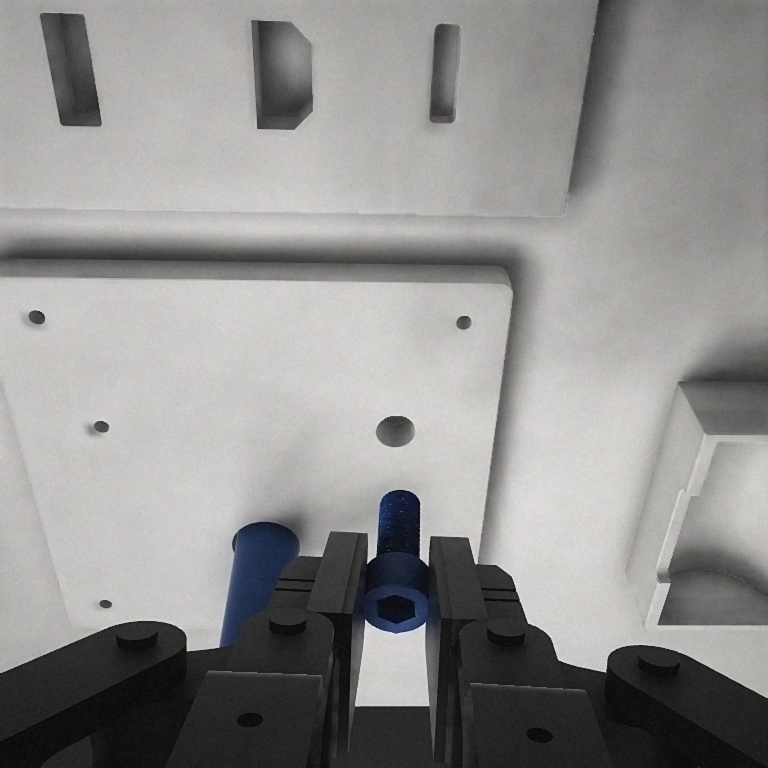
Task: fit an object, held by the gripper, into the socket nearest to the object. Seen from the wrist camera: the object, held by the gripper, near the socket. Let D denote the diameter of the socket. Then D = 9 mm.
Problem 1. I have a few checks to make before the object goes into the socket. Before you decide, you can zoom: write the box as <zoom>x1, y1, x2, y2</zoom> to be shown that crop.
<zoom>250, 330, 570, 650</zoom>
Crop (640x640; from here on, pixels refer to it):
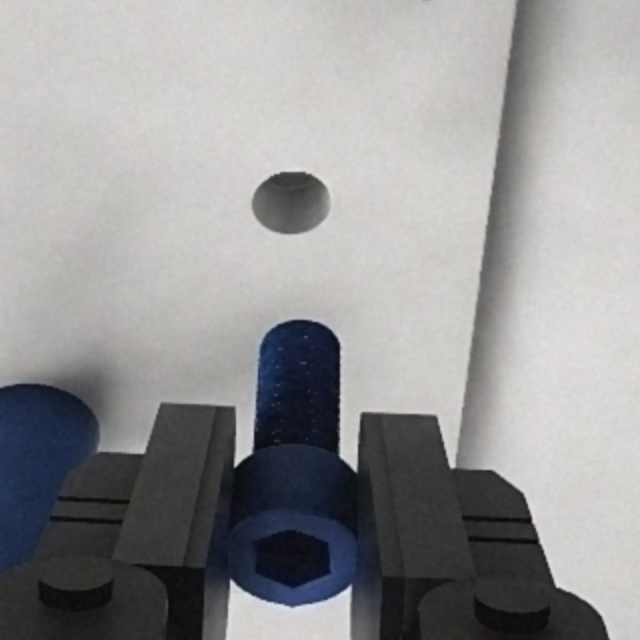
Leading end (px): (300, 346)
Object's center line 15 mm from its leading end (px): (296, 451)
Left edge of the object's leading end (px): (259, 347)
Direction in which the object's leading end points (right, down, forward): [0.04, -0.55, 0.83]
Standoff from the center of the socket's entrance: 27 mm
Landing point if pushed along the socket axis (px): (291, 187)
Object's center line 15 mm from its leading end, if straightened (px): (306, 454)
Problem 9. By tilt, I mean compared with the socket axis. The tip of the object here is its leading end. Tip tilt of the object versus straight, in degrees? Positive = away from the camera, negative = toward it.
+2°
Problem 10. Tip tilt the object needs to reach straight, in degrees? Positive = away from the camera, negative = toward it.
-2°
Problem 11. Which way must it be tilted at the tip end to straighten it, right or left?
left
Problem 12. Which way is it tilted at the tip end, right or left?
right
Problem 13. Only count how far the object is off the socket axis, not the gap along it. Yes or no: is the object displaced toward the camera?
Yes
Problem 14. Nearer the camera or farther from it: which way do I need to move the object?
Farther from it.
